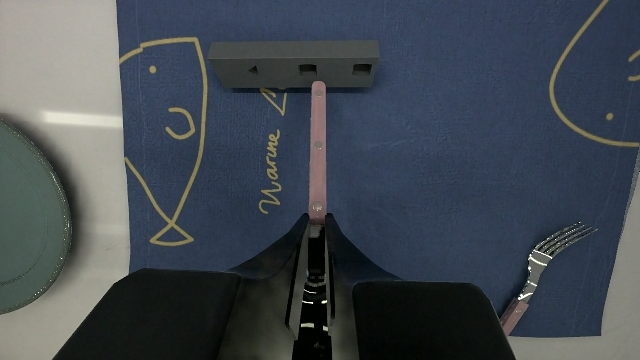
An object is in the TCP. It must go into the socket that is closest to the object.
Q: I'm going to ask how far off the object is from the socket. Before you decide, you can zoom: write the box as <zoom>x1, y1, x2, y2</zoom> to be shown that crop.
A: <zoom>280, 30, 380, 130</zoom>
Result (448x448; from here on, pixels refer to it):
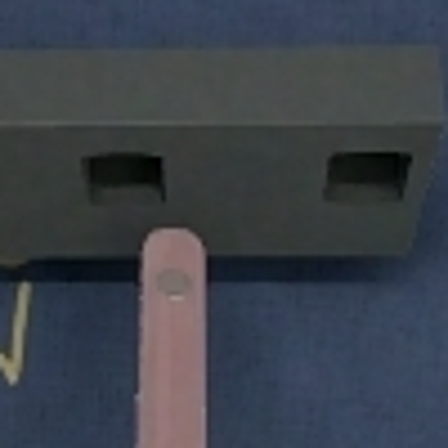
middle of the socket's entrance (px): (123, 180)
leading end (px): (172, 241)
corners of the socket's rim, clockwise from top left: (80, 153), (162, 153), (165, 205), (87, 206)
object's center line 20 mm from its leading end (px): (171, 330)
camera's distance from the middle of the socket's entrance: 20.3 cm
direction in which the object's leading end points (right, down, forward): [0.01, -0.95, 0.31]
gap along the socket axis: 14.3 mm
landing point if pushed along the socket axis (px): (174, 183)
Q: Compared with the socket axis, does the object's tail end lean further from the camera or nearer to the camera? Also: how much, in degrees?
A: 2° further
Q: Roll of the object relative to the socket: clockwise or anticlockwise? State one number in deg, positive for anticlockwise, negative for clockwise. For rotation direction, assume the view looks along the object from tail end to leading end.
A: -7
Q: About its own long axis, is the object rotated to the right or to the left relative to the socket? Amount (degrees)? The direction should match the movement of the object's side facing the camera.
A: 7° right
